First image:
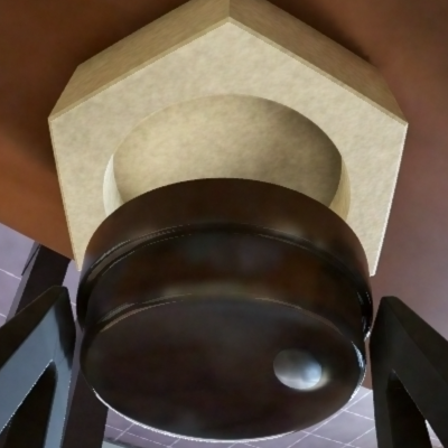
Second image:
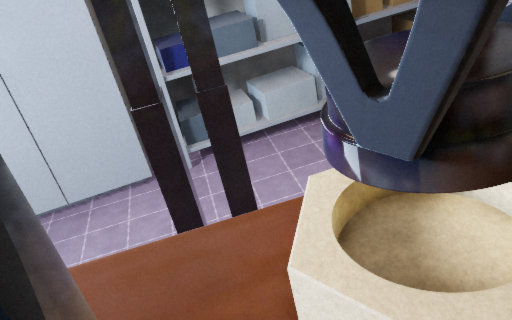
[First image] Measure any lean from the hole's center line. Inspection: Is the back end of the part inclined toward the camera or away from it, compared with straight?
The back end is inclined 3° away from the camera.

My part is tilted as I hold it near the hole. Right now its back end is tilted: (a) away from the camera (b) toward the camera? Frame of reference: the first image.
a
